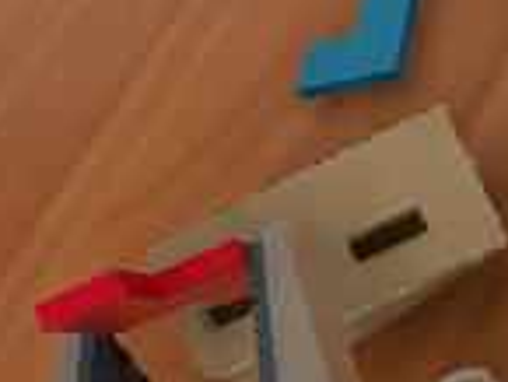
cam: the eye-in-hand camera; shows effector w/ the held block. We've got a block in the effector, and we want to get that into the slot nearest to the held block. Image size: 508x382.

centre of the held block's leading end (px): (251, 279)
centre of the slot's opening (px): (236, 305)
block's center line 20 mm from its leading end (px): (217, 272)
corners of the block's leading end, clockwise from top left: (212, 283), (283, 252), (292, 275), (220, 306)
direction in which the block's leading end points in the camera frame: [0.33, 0.08, 0.94]
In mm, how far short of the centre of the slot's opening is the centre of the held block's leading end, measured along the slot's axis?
Can't tell exactly from nearly end-on: roughly 6 to 30 mm. A side view would settle it.
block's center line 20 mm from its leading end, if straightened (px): (233, 275)
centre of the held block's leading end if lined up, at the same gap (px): (219, 303)
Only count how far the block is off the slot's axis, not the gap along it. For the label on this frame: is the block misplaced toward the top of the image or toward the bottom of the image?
Top
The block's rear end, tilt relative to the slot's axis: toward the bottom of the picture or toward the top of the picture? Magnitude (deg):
up, 1°
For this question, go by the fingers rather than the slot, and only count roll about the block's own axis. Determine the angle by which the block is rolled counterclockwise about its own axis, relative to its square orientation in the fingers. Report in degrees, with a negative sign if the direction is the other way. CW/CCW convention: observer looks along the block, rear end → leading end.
-1
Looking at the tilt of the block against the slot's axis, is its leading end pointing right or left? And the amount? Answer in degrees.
right, 8°
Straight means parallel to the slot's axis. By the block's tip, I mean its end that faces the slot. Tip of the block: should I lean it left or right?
Left.
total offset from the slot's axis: 8 mm
